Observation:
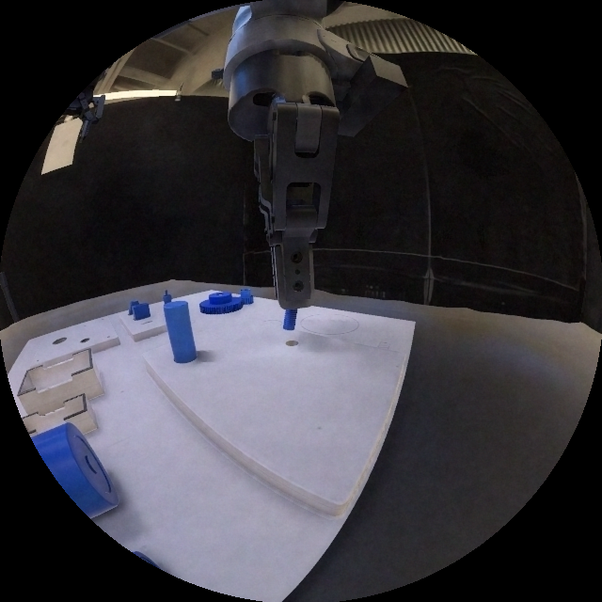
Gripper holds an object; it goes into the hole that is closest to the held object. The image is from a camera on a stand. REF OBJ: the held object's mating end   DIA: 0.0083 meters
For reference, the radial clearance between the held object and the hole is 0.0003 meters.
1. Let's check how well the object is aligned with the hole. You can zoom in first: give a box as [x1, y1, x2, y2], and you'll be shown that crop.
[260, 270, 360, 370]
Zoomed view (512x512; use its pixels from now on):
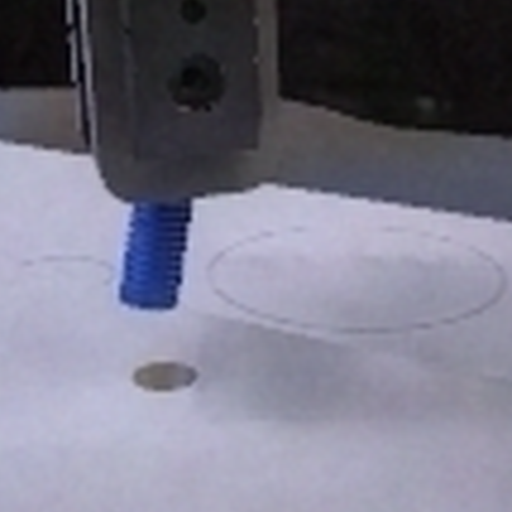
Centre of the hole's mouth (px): (165, 375)
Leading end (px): (147, 301)
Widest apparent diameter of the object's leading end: 62 px
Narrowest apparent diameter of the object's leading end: 18 px
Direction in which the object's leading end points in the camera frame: [-0.16, 0.98, 0.15]
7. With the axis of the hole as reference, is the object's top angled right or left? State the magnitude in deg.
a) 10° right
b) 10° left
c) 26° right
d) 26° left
a
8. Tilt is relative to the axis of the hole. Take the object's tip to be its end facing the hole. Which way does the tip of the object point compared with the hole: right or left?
Left
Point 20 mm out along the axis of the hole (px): (161, 235)
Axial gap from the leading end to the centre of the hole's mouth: 11 mm
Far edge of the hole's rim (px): (164, 361)
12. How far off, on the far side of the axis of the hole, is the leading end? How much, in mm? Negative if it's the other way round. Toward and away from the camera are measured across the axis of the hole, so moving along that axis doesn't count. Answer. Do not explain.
-1
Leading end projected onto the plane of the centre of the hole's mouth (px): (150, 377)
